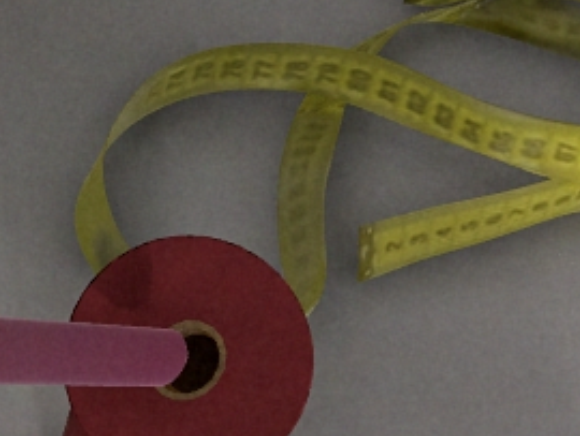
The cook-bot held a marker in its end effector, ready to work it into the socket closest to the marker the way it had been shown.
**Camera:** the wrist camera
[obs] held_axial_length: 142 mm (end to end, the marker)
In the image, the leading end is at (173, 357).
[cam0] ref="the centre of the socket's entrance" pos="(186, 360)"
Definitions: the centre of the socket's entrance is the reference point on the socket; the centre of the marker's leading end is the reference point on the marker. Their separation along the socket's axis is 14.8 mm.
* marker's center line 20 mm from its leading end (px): (111, 353)
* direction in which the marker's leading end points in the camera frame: [0.60, 0.01, 0.80]
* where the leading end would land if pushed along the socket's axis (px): (178, 359)
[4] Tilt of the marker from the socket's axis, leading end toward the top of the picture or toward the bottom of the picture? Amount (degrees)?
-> 1° down
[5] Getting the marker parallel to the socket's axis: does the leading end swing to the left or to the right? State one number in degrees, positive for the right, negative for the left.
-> -31
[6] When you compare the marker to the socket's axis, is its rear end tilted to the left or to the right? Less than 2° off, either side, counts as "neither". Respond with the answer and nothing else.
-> left
